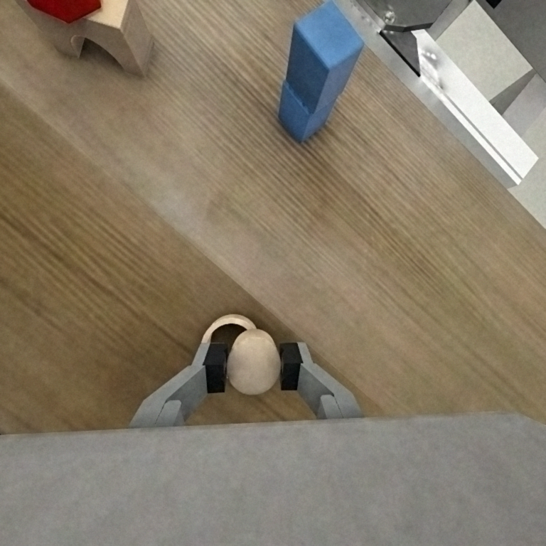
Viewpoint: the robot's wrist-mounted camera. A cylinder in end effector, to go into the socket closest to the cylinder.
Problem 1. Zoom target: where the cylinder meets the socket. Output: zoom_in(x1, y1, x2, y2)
zoom_in(190, 290, 330, 430)
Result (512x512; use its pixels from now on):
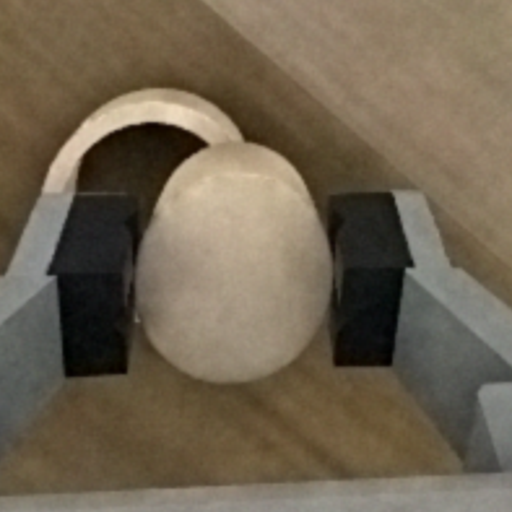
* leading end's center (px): (234, 221)
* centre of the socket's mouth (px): (148, 211)
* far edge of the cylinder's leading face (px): (222, 303)
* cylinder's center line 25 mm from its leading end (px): (234, 268)
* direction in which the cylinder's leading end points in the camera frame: [-0.10, 0.13, 0.99]
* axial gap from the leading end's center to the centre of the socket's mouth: 2.3 mm
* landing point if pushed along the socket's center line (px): (234, 216)
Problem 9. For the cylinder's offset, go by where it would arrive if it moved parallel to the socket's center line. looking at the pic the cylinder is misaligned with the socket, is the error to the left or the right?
to the right
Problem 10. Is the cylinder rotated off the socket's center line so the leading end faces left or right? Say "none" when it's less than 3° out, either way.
none
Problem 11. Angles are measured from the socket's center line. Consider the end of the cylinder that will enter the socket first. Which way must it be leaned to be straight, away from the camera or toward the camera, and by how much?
Toward the camera, 6°
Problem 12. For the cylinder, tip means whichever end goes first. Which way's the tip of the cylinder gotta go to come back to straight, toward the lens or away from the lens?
Toward
